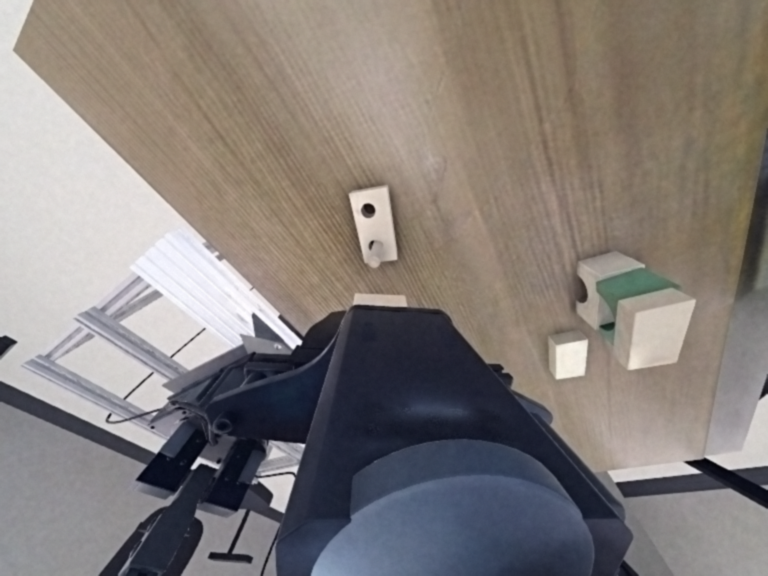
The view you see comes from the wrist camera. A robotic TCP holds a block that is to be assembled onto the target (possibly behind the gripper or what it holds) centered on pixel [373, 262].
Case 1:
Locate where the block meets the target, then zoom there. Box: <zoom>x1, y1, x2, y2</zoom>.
<zoom>320, 210, 450, 340</zoom>
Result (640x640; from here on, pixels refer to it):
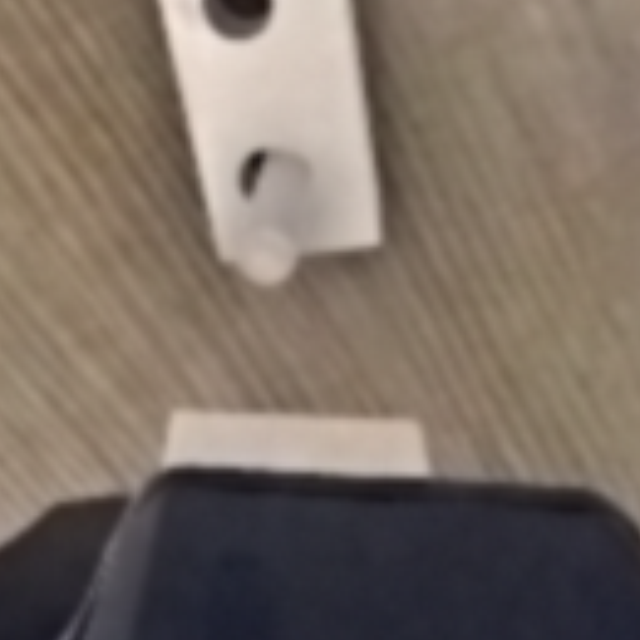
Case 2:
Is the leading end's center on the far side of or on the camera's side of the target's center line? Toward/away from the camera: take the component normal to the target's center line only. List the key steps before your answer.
Leading end at [290, 514], target at [265, 258]
Gap along the axis ≈ 38.4 mm
Pushed straight on, it lands at [312, 359]
Its miss has a component of 90.0 px away from the camera
Scale that way ≈ 5.84 px/mm
Offset = 90.0 / 5.84 = 15.4 mm
Answer: far side
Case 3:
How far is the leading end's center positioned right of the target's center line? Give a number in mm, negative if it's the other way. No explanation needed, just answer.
9.9
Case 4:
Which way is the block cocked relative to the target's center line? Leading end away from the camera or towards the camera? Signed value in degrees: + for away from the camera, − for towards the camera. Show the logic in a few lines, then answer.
Leading end at [290, 514]
10 mm back along its center line: [292, 562]
If it were straight, that would be at [282, 567]
The difference has a component of 5.4 px towards the camera
At about 6.51 px/mm, that's 5.4 / 6.51 = 0.8 mm
Its back end leans asin(0.8 / 10) = 5° that way, so its leading end points away from the camera
Answer: 5
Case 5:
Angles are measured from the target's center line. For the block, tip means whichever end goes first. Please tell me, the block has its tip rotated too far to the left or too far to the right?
Too far to the left.
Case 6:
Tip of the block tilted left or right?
Left
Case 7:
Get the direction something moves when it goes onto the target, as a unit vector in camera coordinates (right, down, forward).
[0.07, -0.52, 0.85]
